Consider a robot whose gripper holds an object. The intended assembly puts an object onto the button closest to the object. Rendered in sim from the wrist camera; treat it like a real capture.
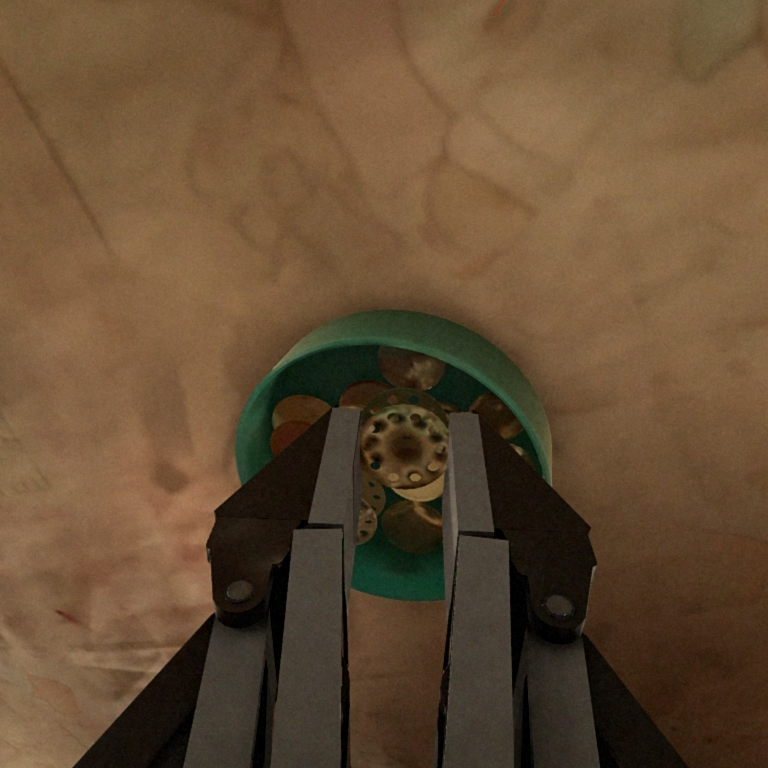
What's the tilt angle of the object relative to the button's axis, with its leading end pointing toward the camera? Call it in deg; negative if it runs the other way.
-12

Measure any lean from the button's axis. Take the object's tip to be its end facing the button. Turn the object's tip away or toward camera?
toward

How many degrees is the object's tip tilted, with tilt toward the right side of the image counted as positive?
-8°

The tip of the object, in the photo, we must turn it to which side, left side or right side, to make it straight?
right

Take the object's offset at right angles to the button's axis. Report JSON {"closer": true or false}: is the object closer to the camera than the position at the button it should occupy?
{"closer": false}

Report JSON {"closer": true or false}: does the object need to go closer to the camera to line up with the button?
{"closer": true}

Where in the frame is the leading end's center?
(403, 427)

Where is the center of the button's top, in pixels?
(410, 363)

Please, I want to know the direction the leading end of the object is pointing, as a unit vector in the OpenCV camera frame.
[0.04, -0.37, 0.93]

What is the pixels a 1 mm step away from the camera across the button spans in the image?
3.3

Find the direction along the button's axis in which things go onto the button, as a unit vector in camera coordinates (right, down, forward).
[0.23, -0.50, 0.84]

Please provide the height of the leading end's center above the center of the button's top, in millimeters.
23 mm

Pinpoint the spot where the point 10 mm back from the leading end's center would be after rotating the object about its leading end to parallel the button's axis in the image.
(393, 453)

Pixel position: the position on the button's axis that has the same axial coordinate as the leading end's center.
(389, 412)

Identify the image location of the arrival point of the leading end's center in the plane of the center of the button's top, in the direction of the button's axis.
(422, 378)
